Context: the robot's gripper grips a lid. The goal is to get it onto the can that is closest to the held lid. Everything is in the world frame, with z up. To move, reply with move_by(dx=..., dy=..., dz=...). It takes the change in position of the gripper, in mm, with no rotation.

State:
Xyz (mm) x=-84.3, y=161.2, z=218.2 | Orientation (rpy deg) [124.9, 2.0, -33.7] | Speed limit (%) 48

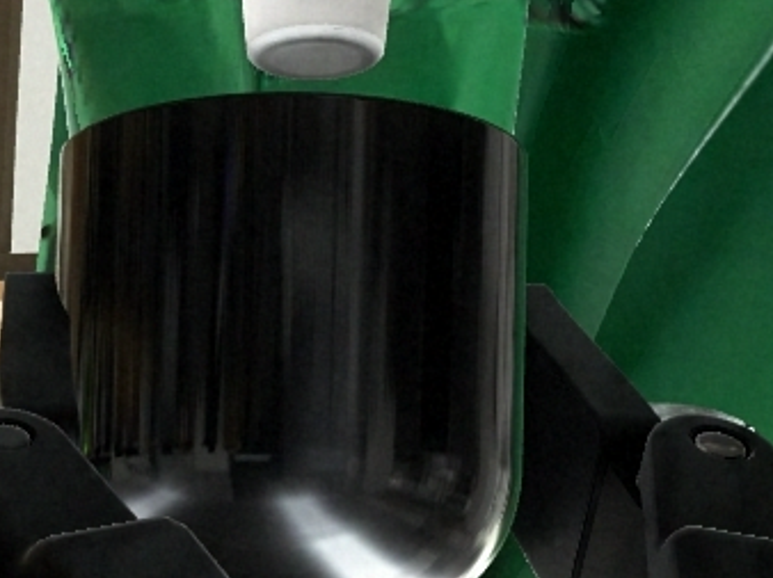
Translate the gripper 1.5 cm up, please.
move_by(dx=0.0, dy=0.0, dz=15.0)

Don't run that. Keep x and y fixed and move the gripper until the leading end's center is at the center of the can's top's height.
move_by(dx=0.0, dy=0.0, dz=-11.6)
